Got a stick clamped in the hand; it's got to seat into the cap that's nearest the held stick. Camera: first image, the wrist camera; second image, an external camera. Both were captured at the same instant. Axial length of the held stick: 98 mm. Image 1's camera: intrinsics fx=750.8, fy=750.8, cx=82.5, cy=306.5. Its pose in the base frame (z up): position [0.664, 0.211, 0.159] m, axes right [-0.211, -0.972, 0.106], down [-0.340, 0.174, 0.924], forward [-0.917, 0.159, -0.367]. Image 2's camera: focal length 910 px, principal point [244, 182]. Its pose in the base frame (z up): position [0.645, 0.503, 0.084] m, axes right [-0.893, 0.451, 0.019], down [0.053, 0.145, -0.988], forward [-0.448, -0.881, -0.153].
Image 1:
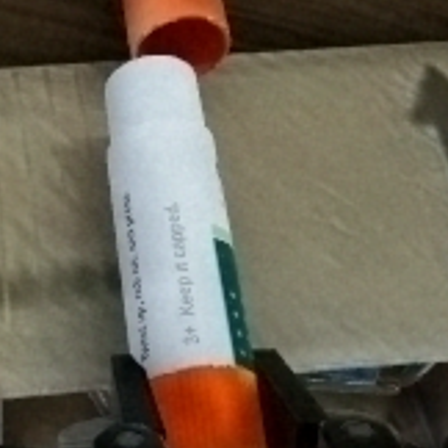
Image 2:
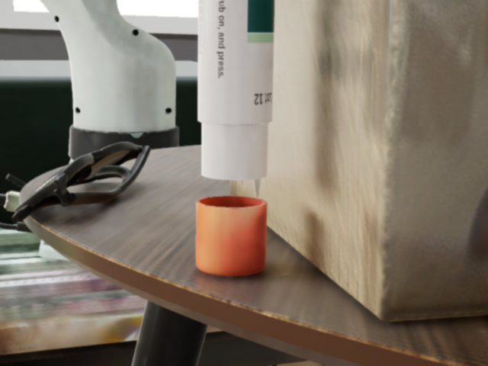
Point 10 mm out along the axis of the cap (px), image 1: [186, 82]
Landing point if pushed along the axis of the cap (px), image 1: [144, 50]
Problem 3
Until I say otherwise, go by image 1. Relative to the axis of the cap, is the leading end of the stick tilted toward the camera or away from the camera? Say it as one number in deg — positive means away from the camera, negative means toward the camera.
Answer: 1
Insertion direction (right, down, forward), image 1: [-0.11, -0.92, 0.37]
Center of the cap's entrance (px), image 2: [231, 201]
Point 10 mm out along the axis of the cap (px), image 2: [232, 174]
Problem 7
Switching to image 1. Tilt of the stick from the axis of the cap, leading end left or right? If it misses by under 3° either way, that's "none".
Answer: none
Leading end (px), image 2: [234, 174]
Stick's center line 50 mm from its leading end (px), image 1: [176, 261]
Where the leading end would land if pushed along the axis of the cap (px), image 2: [233, 206]
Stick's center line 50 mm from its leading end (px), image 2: [236, 32]
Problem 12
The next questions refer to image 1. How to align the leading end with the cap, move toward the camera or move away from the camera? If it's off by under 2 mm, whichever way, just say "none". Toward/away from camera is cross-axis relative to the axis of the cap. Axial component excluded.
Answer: Away
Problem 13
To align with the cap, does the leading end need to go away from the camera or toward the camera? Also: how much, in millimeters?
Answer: Away, 3.7 mm
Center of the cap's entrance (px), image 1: [180, 51]
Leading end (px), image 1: [150, 86]
